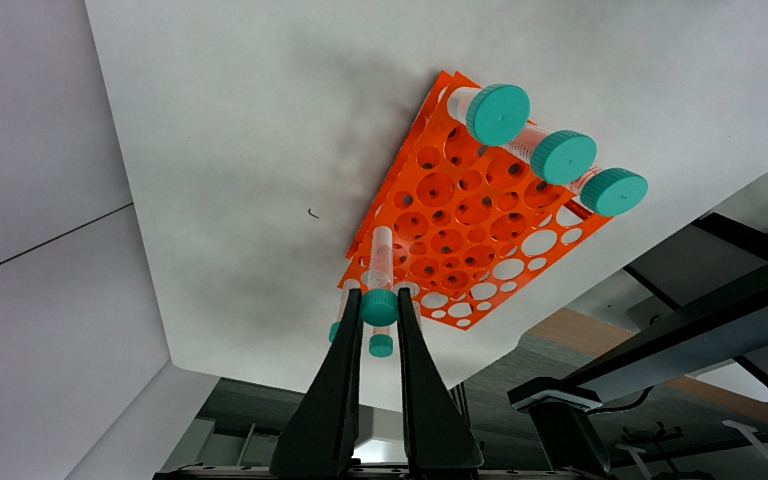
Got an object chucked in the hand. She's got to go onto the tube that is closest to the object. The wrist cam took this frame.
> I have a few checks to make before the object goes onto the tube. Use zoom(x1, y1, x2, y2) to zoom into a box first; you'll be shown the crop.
zoom(320, 230, 420, 330)
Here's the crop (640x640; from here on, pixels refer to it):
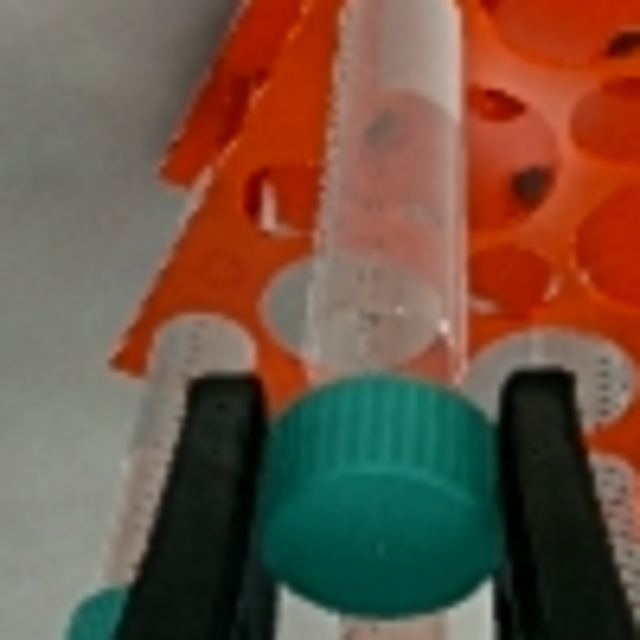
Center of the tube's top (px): (384, 362)
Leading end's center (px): (385, 452)
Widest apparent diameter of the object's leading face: 237 px
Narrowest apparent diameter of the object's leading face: 154 px
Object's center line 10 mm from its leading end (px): (379, 546)
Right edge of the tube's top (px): (466, 366)
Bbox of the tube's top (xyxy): [303, 305, 465, 415]
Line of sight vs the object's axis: 51°
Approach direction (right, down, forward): [0.03, -0.59, 0.80]
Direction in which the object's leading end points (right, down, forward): [0.03, -0.59, 0.81]
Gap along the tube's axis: 15.7 mm
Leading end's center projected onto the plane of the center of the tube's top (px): (391, 324)
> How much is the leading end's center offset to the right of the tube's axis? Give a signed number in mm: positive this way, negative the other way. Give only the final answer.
0.5
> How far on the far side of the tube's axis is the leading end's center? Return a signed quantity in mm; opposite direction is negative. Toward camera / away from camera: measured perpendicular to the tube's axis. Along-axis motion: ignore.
-5.6
